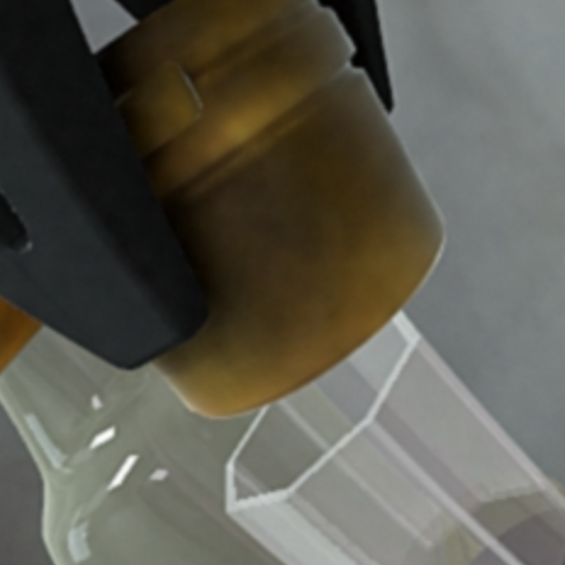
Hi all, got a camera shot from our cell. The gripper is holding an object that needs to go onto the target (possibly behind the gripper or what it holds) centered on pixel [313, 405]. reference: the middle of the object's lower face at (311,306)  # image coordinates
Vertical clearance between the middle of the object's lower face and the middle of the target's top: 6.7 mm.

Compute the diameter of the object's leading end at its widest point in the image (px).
316 px
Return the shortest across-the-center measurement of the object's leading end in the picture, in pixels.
109 px
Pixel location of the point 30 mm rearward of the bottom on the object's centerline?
(159,58)
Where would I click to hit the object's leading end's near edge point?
(358,352)
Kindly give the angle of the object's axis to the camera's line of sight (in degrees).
71 deg
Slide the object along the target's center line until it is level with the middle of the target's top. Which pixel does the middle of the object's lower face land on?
(350,351)
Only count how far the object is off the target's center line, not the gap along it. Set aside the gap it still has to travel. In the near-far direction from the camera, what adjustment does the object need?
Move it nearer the camera.
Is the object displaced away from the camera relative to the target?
Yes
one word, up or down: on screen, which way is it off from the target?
up
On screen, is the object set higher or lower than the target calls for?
higher
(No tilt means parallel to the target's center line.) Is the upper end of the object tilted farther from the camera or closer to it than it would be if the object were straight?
closer
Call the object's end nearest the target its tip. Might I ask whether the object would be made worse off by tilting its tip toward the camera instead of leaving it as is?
No
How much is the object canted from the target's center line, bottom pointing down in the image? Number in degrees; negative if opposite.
5
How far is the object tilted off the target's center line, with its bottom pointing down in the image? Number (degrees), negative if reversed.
5
